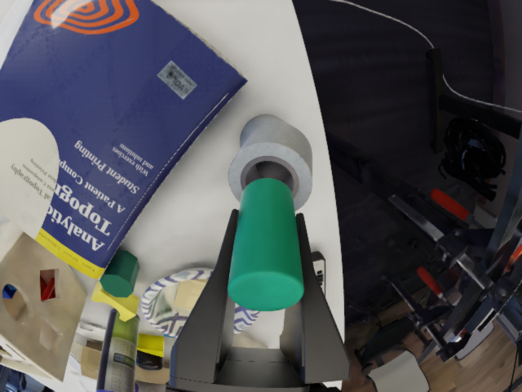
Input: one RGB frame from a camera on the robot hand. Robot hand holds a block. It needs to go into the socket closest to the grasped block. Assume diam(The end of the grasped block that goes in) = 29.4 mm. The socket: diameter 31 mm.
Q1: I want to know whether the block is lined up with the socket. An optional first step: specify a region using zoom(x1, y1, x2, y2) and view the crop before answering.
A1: zoom(170, 120, 390, 340)
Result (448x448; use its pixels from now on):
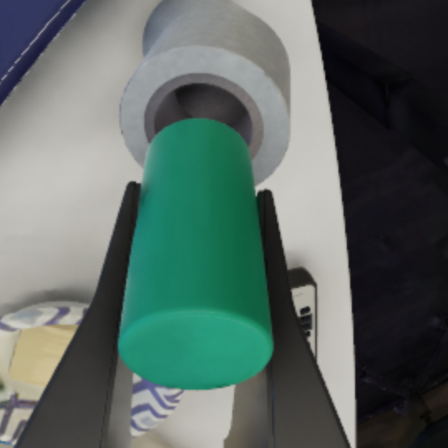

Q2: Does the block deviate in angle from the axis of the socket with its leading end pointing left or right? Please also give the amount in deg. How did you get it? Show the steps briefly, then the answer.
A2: Leading end at (198, 161)
50 mm back along its center line: (197, 309)
If it were straight, that would be at (156, 302)
The difference has a component of 40.7 px right
At about 5.03 px/mm, that's 40.7 / 5.03 = 8.1 mm
Its rear end leans asin(8.1 / 50) = 9° that way, so its leading end points left
Answer: 9° left

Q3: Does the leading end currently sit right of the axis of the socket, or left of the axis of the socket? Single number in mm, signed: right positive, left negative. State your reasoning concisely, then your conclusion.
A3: Leading end at (198, 161), socket at (202, 129)
Gap along the axis ≈ 18.0 mm
Pushed straight in, it lands at (207, 129)
Its miss has a component of 4.9 px right
Scale that way ≈ 3.26 px/mm
Offset = 4.9 / 3.26 = 1.5 mm
Answer: +1.5

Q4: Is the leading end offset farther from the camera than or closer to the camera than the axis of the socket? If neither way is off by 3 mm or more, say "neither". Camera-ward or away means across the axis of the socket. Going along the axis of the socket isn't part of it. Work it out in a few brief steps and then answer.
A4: Leading end at (198, 161), socket at (202, 129)
Gap along the axis ≈ 18.0 mm
Pushed straight in, it lands at (207, 129)
Its miss has a component of 1.3 px closer to the camera
Scale that way ≈ 2.78 px/mm
Offset = 1.3 / 2.78 = 0.5 mm
Answer: neither
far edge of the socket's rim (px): (191, 168)
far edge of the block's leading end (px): (186, 201)
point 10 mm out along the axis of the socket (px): (197, 146)
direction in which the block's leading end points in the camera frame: [0.02, -0.57, 0.82]
